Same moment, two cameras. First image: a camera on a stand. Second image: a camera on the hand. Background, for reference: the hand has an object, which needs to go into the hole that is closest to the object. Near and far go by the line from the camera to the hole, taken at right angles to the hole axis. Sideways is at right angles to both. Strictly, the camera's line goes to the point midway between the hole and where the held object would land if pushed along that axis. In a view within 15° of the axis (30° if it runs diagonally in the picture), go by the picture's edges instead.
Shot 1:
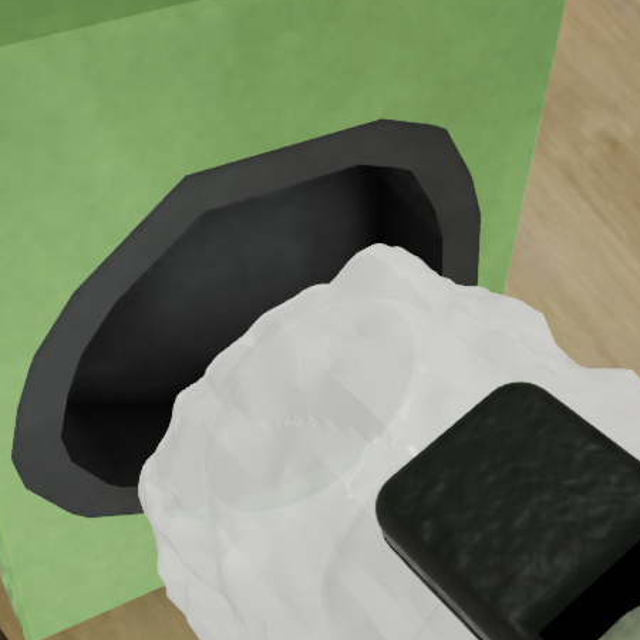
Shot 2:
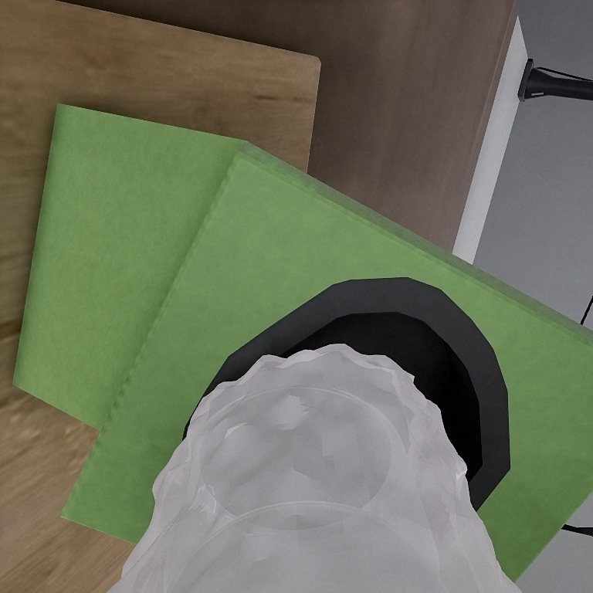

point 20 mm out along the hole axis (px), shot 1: (339, 442)

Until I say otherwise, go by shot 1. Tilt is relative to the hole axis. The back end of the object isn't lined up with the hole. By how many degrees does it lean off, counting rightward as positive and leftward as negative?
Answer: +7.0°

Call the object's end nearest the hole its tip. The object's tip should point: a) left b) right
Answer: b
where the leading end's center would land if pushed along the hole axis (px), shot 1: (286, 384)
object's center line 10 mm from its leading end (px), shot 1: (342, 446)
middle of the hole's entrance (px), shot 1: (267, 345)
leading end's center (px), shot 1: (301, 404)
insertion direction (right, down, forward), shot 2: [-0.04, -0.33, 0.94]

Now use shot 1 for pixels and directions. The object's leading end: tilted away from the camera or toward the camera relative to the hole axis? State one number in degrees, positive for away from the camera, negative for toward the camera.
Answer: 0.3
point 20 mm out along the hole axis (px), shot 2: (371, 518)
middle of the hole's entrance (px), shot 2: (354, 449)
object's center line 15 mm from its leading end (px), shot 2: (313, 518)
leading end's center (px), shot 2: (308, 457)
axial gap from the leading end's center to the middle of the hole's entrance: 4.6 mm
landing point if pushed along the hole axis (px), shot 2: (307, 443)

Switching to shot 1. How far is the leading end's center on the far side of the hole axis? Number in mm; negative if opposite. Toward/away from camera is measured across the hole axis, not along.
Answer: 10.0

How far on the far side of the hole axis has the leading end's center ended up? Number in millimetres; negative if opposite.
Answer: 10.0

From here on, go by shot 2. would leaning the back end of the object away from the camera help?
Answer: no

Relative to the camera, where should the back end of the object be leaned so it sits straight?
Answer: Toward the camera
